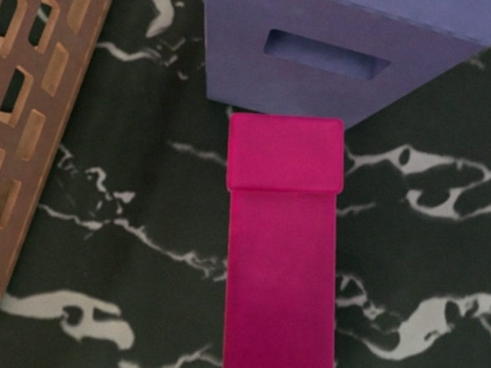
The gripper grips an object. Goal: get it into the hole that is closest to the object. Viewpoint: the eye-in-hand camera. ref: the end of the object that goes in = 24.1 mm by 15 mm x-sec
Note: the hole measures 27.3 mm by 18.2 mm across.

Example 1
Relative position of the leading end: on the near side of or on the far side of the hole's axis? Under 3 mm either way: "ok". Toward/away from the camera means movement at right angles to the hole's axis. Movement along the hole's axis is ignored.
ok
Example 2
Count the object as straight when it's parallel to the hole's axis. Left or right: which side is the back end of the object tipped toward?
Right
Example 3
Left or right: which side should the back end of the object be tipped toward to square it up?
Left
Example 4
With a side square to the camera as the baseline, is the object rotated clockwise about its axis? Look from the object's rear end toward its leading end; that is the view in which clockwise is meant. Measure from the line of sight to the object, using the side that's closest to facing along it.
Yes
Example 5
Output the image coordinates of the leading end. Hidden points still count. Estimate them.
(285, 120)
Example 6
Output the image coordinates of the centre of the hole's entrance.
(324, 57)
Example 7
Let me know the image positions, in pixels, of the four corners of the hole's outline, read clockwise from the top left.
(270, 27), (393, 61), (368, 81), (262, 52)
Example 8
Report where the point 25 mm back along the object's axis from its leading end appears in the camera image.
(280, 236)
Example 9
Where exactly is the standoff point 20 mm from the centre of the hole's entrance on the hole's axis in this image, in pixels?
(305, 141)
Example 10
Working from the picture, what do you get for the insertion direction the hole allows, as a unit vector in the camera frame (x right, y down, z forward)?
[0.21, -0.96, 0.20]
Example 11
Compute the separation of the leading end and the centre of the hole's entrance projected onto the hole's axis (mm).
16.5
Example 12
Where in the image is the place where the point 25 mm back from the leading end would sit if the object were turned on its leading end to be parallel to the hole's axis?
(259, 233)
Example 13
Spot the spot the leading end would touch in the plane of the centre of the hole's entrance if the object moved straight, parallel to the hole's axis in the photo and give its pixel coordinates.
(301, 51)
